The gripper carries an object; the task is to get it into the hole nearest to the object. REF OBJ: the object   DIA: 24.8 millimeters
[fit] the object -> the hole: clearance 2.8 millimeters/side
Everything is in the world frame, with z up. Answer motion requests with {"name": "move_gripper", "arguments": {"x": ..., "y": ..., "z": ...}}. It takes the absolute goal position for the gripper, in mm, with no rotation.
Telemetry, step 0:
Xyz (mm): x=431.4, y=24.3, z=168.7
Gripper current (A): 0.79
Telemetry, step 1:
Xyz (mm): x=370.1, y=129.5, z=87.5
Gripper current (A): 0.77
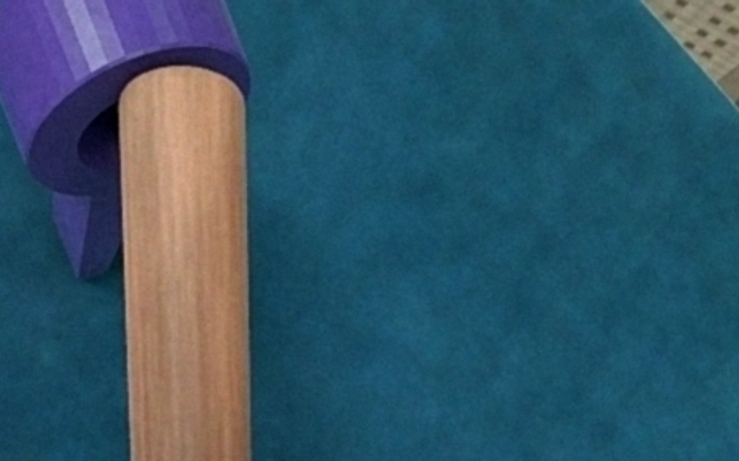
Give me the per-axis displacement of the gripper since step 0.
x=-61.3, y=105.2, z=-81.2
